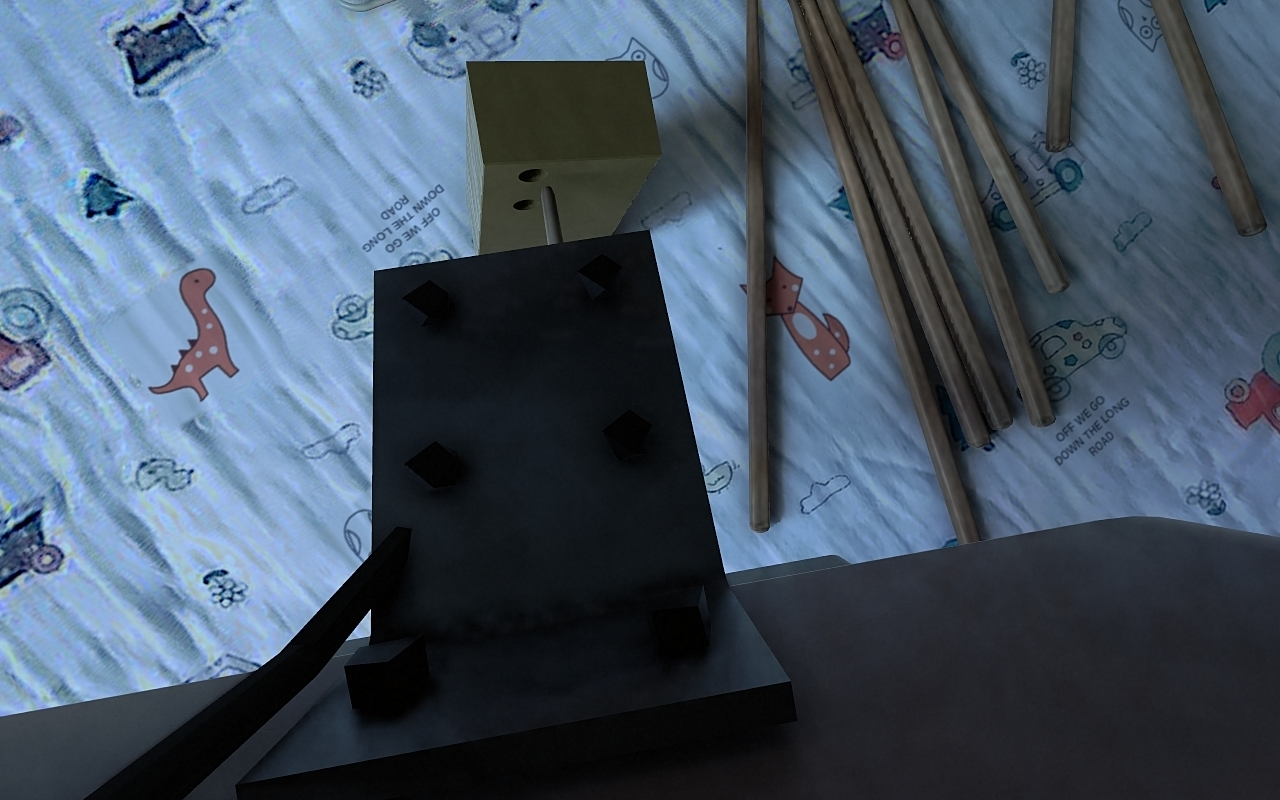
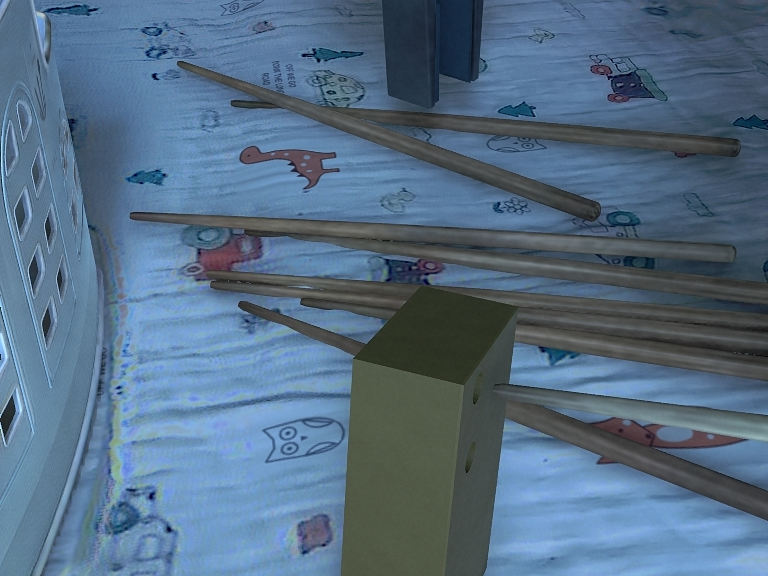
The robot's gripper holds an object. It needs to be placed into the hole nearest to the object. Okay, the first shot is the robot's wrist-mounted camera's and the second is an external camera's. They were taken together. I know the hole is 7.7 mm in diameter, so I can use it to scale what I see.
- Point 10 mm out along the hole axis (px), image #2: [519, 398]
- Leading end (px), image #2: [494, 389]
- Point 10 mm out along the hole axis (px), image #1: [539, 212]

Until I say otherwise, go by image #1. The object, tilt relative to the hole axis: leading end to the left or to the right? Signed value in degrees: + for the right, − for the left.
+1

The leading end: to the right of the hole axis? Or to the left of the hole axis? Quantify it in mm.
2.9 mm right

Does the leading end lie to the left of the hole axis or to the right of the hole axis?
Right

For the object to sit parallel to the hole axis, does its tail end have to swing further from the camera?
Yes

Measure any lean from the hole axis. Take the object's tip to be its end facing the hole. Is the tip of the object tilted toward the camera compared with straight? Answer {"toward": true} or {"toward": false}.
{"toward": false}
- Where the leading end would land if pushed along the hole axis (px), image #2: [481, 386]
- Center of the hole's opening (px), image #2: [477, 388]

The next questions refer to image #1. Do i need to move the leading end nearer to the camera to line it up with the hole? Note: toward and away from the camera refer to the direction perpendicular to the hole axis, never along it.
Yes

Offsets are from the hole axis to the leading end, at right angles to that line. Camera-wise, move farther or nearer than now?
Nearer
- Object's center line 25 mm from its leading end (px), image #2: [599, 404]
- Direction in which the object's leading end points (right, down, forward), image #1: [-0.17, -0.97, 0.18]
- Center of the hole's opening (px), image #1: [533, 175]
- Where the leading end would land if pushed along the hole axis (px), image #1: [544, 176]
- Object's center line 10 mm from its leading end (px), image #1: [552, 223]
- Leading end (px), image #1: [546, 188]
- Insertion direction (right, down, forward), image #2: [-0.93, -0.20, 0.31]
